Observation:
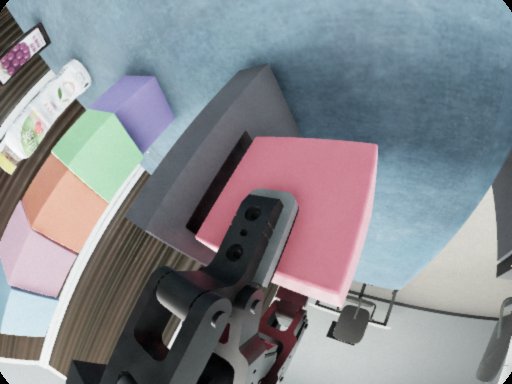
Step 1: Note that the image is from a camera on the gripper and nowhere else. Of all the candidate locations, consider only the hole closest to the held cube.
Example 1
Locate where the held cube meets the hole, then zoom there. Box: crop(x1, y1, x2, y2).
crop(160, 30, 470, 340)
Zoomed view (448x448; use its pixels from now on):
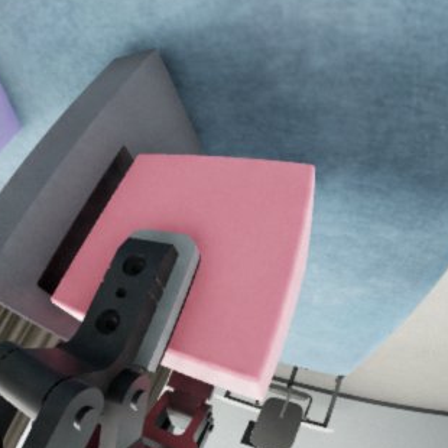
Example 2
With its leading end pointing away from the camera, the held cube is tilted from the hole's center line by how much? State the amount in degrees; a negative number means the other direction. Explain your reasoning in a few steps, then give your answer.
If it were straight, the held cube would be seen about 54° from end-on
It's seen about 57° from end-on
Its rear end leans 57 - 54 = 3° away from the camera, so its leading end points toward the camera
Final answer: -3
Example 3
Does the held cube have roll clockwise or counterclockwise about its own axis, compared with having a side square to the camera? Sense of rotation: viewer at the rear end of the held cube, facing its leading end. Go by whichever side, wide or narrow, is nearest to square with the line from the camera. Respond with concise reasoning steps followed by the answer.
Across its leading end, its midline runs from (97, 332) to (163, 204)
Square to the camera, that would run from (112, 335) to (153, 192)
So it's rolled about 21° clockwise
Final answer: Clockwise
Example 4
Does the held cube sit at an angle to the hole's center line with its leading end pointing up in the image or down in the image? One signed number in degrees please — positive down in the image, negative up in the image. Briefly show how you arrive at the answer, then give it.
Leading end at (133, 263)
50 mm back along its center line: (240, 292)
If it were straight, that would be at (239, 288)
The difference has a component of 4.4 px down in the image
At about 2.65 px/mm, that's 4.4 / 2.65 = 1.7 mm
Its rear end leans asin(1.7 / 50) = 2° that way, so its leading end points up in the image
Final answer: -2
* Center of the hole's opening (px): (125, 254)
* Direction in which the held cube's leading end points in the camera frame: [-0.82, -0.18, 0.54]
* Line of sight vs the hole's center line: 52 degrees
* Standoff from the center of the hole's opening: 5.4 mm
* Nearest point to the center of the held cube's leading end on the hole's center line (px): (134, 256)
